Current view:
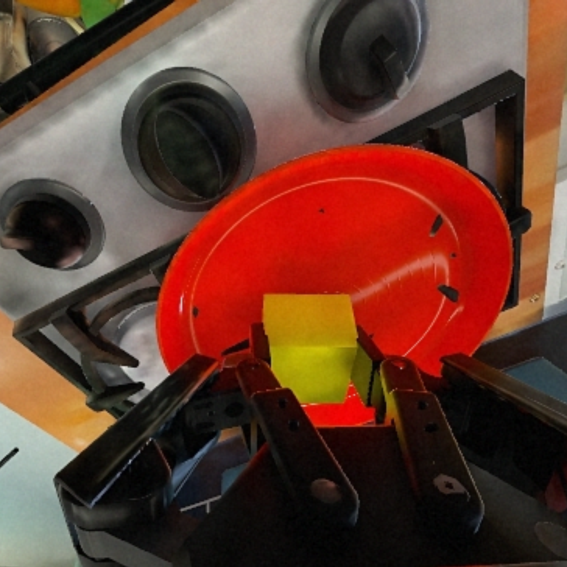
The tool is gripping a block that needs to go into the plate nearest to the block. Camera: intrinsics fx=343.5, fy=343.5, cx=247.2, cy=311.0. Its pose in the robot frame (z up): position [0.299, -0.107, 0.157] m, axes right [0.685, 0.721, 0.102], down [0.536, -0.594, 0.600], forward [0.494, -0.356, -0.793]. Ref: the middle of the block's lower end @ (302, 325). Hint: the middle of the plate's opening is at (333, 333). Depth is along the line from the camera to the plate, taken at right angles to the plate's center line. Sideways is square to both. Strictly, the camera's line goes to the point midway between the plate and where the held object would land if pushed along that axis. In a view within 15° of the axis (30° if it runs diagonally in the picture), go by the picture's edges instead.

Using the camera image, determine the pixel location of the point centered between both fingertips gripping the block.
(304, 340)

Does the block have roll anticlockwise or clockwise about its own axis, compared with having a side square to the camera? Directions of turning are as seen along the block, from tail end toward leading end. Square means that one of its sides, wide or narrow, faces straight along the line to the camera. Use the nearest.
Clockwise

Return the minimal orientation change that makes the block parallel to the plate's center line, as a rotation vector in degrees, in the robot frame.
[-5, 3, 0]

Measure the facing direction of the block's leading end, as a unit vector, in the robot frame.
[0.06, 0.09, -0.99]

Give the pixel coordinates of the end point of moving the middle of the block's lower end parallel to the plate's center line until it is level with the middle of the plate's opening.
(300, 322)

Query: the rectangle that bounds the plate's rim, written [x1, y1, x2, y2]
[161, 151, 508, 432]

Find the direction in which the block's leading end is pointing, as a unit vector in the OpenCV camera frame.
[0.00, -0.62, 0.79]

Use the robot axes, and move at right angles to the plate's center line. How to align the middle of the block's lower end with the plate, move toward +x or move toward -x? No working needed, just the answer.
+x

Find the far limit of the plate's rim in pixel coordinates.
(367, 420)

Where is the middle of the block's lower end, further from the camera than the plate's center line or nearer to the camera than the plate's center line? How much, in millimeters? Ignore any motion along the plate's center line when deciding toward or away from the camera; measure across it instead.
Nearer, 15.7 mm

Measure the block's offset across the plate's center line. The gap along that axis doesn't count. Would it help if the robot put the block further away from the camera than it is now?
Yes

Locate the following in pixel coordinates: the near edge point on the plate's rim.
(273, 174)

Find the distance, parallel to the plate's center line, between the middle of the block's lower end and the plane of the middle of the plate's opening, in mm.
3.0 mm

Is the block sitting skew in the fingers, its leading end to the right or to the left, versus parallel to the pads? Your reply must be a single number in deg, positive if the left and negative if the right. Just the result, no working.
0

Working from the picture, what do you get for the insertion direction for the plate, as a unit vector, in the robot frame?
[0.00, 0.00, -1.00]

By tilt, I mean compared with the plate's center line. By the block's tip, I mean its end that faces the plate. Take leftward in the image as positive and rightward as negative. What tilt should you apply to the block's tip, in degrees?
6°

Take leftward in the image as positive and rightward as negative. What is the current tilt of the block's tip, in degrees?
-6°

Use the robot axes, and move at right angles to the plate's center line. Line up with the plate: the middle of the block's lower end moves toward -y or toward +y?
+y

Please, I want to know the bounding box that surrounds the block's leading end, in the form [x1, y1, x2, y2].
[261, 293, 349, 353]
